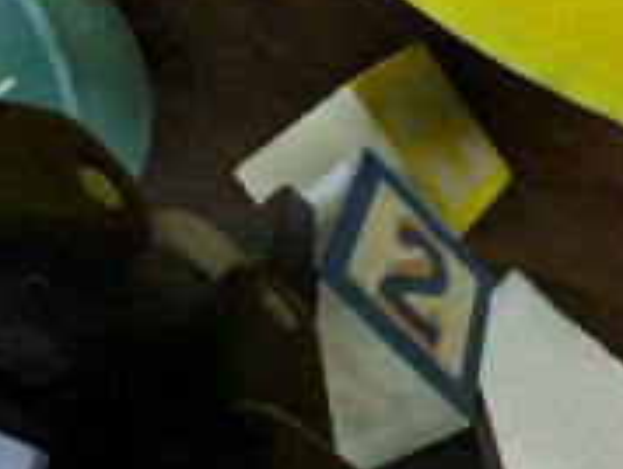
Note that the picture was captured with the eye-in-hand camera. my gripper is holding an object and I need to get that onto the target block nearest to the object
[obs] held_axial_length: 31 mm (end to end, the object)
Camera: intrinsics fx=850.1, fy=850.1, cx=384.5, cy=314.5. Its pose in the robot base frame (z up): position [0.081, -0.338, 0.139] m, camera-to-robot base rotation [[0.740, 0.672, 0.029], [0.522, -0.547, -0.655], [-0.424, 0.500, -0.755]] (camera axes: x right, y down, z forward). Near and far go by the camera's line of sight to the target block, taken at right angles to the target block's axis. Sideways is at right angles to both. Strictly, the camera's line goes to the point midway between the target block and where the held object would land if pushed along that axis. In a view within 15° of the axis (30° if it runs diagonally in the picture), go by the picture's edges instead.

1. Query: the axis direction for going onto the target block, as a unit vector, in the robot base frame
[0.00, 0.00, -1.00]
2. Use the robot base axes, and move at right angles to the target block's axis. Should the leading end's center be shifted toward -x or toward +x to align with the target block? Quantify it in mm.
9.1 mm -x
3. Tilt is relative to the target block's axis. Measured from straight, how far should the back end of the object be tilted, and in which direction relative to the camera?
3°, away from the camera
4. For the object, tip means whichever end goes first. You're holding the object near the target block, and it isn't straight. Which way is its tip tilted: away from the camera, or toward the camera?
away
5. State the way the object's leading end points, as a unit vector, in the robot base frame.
[-0.26, -0.03, -0.97]
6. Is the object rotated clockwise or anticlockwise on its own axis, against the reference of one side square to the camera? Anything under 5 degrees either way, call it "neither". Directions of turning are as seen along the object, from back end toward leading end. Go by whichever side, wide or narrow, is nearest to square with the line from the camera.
clockwise
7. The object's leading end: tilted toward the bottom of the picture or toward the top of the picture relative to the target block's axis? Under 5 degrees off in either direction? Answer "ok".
up
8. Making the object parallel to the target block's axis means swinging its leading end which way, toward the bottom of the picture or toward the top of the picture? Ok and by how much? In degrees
15 degrees down
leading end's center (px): (364, 261)
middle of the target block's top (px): (339, 205)
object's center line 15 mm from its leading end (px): (341, 322)
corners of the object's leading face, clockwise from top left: (235, 243), (367, 141), (499, 280), (362, 358)
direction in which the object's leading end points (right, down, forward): [0.20, -0.64, 0.74]
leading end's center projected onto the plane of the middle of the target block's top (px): (380, 244)
